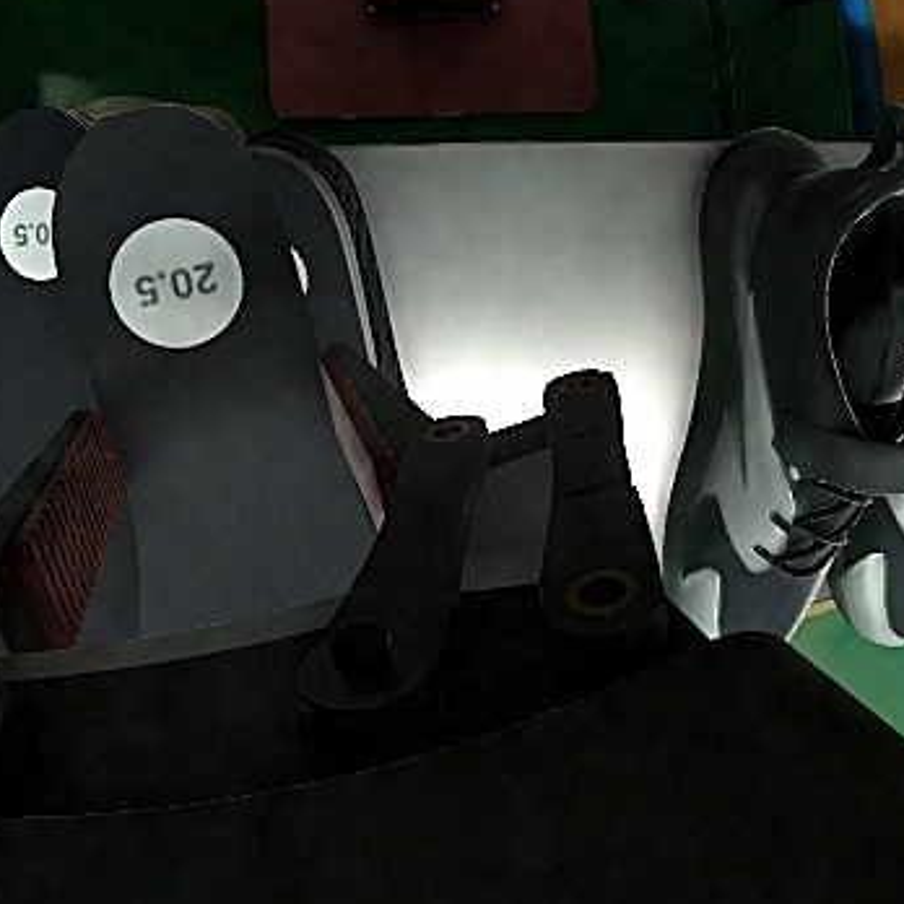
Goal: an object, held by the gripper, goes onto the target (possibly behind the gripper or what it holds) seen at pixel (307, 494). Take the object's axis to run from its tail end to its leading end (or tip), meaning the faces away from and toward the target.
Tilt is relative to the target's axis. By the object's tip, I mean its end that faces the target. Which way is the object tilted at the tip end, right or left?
Left

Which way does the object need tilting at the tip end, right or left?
Right

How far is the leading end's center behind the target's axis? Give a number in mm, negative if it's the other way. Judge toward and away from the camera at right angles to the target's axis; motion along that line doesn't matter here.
-4.9

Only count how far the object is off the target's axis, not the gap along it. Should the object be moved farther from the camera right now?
Yes

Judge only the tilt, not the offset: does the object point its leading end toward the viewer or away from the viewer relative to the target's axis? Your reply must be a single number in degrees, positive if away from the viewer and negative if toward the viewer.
-9

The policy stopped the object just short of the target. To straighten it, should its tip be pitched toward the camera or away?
Its tip should be pitched away from the camera.
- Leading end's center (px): [254, 534]
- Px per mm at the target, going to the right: 3.0
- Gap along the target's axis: 48.8 mm
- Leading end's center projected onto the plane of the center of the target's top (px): [274, 473]
